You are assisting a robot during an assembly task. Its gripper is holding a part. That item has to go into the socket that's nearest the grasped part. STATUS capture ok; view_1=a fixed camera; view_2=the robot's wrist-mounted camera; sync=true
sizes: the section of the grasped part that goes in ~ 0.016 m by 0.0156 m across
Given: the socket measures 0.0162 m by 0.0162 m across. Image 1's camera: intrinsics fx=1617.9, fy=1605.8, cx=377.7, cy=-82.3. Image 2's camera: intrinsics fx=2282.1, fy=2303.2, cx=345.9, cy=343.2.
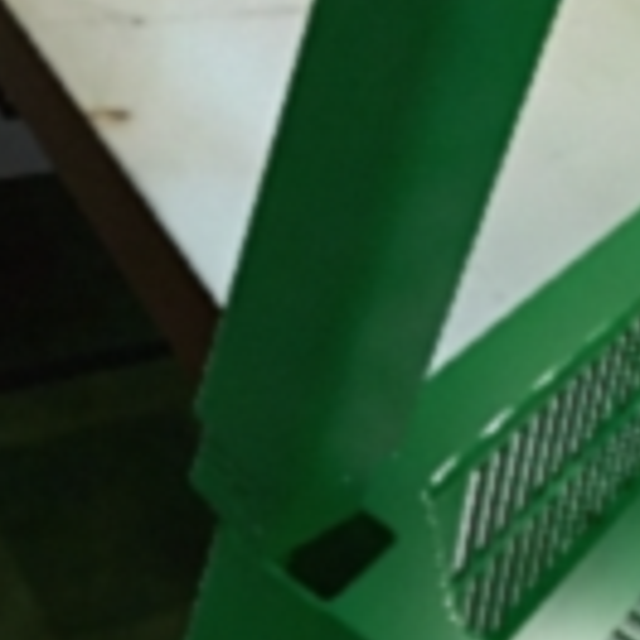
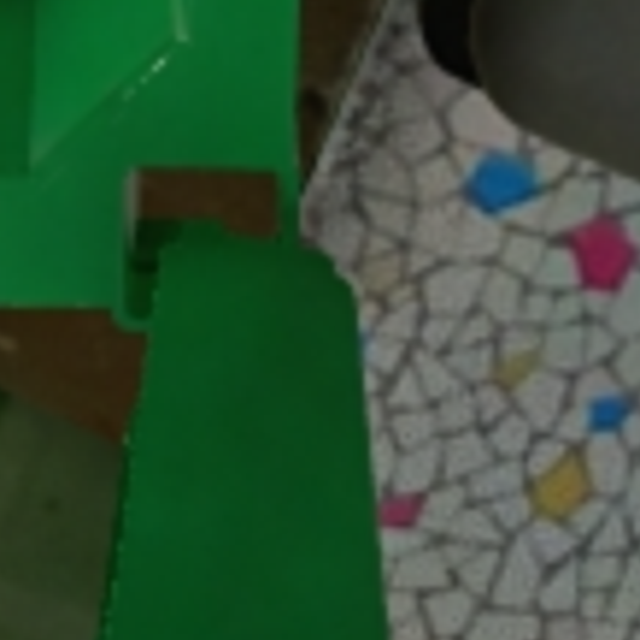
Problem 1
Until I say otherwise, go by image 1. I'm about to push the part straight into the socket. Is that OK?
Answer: No. Turn the part 9.8 degrees counterclockwise, as seen from its tail end. Move the part 6 mm right and 2 mm to the far side. Then slide it straight in.
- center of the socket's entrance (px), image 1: [314, 532]
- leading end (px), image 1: [271, 496]
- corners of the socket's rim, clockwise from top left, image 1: [226, 527], [302, 466], [400, 538], [327, 605]
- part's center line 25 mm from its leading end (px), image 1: [321, 340]
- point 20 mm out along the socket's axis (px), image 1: [354, 411]
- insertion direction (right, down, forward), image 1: [-0.26, 0.89, 0.38]
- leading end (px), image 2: [245, 311]
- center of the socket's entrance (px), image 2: [204, 245]
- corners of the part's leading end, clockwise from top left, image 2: [182, 223], [337, 253], [305, 397], [154, 369]
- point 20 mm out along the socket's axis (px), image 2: [199, 316]
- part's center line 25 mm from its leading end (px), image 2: [241, 409]
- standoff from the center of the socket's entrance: 5 mm
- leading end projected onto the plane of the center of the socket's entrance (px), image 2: [245, 295]
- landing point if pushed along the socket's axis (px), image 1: [262, 525]

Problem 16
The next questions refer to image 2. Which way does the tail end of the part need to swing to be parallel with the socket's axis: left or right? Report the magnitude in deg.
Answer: 0.2 degrees right
